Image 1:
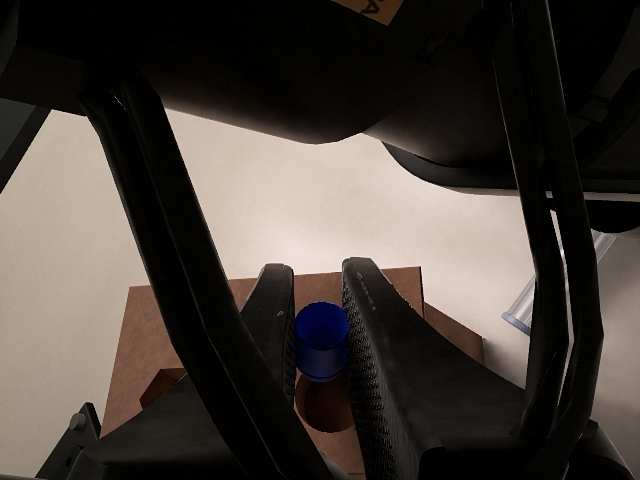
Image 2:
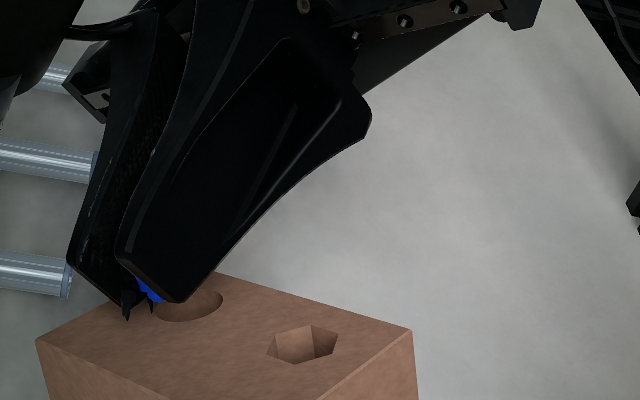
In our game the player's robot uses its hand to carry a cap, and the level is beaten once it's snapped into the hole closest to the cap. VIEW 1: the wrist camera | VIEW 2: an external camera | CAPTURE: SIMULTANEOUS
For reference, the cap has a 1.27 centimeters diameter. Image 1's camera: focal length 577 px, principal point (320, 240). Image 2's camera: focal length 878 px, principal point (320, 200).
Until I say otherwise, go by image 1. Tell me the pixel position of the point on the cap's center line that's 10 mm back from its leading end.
(321, 340)

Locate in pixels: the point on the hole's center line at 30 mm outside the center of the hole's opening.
(303, 351)

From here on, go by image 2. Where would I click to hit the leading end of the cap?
(171, 291)

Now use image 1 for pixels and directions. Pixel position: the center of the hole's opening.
(331, 393)

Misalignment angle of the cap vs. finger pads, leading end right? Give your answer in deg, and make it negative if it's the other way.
-0.1

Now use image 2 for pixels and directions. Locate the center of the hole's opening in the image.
(188, 305)

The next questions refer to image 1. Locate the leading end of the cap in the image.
(321, 361)

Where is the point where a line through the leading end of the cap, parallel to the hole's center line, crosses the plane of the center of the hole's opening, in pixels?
(326, 370)

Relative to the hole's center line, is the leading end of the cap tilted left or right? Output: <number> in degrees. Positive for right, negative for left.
-11.7

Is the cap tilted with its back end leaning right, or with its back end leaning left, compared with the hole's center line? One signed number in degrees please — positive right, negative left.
11.7

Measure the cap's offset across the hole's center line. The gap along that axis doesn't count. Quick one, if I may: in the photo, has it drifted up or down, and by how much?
Up, 5.5 mm

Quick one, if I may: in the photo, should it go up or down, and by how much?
Down, 5.5 mm

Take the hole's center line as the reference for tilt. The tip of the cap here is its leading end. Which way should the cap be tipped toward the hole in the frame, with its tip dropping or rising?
rising

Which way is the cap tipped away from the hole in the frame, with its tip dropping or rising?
dropping

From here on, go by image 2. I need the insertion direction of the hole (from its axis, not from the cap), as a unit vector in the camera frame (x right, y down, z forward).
[0.12, 0.93, 0.35]

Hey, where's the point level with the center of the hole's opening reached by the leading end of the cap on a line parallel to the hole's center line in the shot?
(175, 315)

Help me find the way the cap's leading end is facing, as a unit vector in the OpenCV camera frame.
[0.38, 0.87, 0.32]

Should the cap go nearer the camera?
No

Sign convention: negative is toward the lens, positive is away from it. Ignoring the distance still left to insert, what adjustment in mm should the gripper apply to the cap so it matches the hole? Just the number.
4.2

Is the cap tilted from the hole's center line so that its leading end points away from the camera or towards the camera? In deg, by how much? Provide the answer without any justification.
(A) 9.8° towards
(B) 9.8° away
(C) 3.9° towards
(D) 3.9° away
C

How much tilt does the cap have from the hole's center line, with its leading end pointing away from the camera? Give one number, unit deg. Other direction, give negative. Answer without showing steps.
-3.9
